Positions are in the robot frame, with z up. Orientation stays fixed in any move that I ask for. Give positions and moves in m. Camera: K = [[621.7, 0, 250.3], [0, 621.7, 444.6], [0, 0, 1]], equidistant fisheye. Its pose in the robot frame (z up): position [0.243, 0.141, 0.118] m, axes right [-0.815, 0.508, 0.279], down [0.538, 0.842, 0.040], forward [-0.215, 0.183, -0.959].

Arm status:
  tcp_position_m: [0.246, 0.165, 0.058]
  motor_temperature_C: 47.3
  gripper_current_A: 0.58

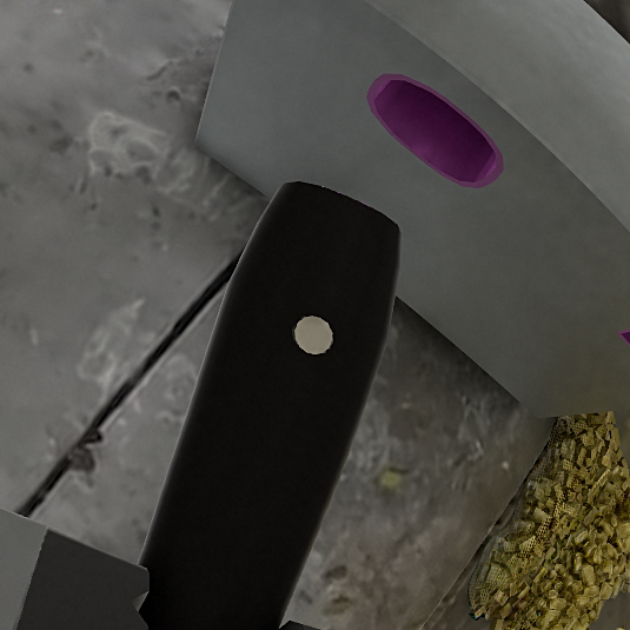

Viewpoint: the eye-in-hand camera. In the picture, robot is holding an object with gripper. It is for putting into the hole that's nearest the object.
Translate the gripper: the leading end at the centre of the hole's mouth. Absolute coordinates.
[0.226, 0.161, 0.056]
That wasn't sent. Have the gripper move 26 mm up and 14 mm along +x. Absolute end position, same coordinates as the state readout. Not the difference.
[0.260, 0.165, 0.084]
